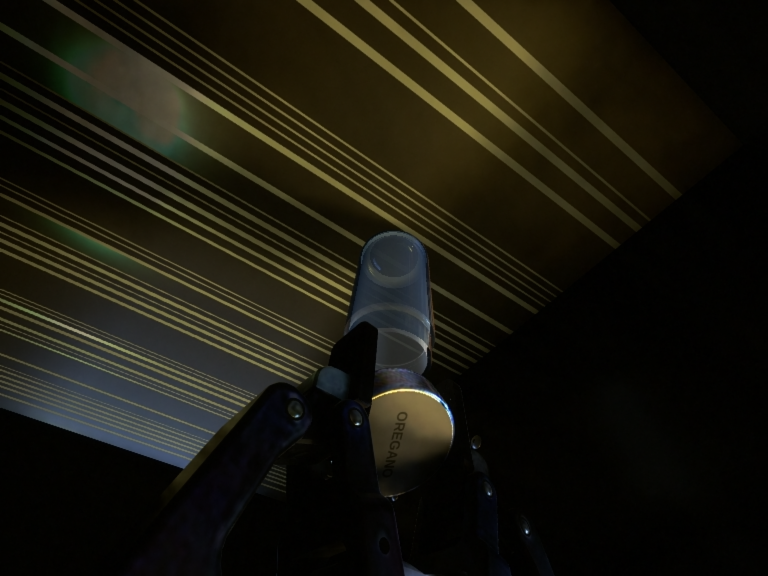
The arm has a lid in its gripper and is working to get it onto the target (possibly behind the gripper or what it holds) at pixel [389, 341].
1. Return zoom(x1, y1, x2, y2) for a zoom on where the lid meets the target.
zoom(280, 240, 520, 480)
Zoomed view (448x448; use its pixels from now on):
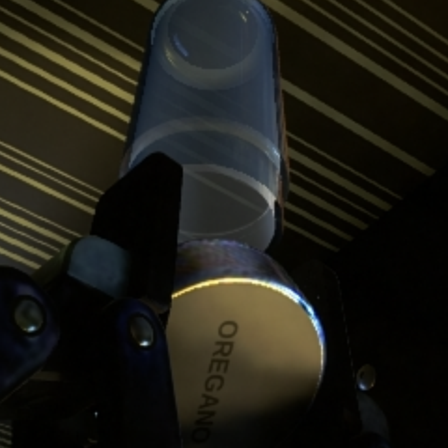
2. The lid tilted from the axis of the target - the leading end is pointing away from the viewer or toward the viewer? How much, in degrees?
21° away
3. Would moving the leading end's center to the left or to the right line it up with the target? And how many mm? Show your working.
Leading end at [197, 337], target at [203, 189]
Gap along the axis ≈ 42.2 mm
Pushed straight on, it lands at [205, 190]
Its miss has a component of 1.8 px to the right
Scale that way ≈ 3.97 px/mm
Offset = 1.8 / 3.97 = 0.5 mm
Answer: 0.5 mm left
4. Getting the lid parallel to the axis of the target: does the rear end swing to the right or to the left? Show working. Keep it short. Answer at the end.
Leading end at [197, 337]
10 mm back along its center line: [211, 369]
If it were straight, that would be at [194, 384]
The difference has a component of 15.6 px to the right
At about 5.31 px/mm, that's 15.6 / 5.31 = 2.9 mm
Its rear end leans asin(2.9 / 10) = 17° that way, so its leading end points to the left
Answer: left
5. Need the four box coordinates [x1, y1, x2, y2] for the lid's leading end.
[86, 236, 299, 430]
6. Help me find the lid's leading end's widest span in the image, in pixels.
224
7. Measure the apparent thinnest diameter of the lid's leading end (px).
181
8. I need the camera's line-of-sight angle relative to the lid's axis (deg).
39
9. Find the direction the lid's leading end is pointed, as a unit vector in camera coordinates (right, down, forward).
[-0.26, -0.26, 0.93]
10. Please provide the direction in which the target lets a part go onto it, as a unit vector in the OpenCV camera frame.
[0.05, -0.58, 0.81]
